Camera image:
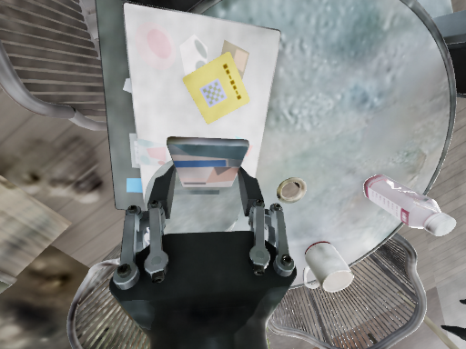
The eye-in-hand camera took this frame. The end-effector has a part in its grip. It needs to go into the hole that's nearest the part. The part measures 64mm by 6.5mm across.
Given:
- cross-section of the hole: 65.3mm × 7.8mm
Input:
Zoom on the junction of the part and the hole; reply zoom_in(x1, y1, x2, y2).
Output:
zoom_in(120, 80, 260, 220)
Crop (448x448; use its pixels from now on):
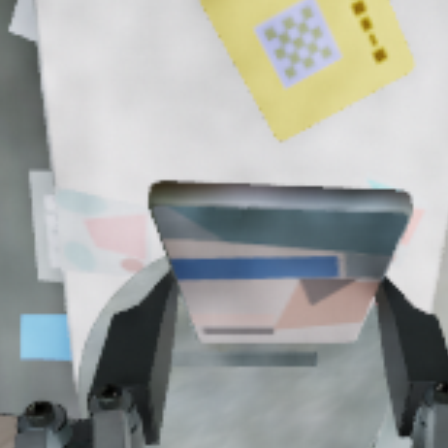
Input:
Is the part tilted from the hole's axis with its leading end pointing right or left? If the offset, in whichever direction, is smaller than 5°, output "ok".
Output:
ok
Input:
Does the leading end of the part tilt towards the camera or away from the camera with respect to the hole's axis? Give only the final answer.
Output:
away
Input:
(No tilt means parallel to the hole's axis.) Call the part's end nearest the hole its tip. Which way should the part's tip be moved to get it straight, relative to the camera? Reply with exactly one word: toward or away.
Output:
toward
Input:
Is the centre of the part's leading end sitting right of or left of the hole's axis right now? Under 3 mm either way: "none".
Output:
right
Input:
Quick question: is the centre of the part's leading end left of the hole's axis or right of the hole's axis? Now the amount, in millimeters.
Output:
15.0 mm right
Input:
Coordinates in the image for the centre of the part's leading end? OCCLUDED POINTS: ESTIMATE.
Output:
(278, 335)
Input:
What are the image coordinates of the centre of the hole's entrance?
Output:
(243, 358)
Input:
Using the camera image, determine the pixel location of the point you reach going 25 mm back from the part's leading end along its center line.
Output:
(279, 314)
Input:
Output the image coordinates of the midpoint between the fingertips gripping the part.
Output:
(280, 274)
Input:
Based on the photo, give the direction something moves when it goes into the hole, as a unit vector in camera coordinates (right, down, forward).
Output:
[-0.12, 0.52, 0.84]
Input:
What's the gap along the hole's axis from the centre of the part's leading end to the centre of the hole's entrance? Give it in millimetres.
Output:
Unclear from this far: probably 14 to 42 mm. A closer look would settle it.
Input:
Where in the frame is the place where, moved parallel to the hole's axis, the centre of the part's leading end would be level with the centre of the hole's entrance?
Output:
(277, 360)
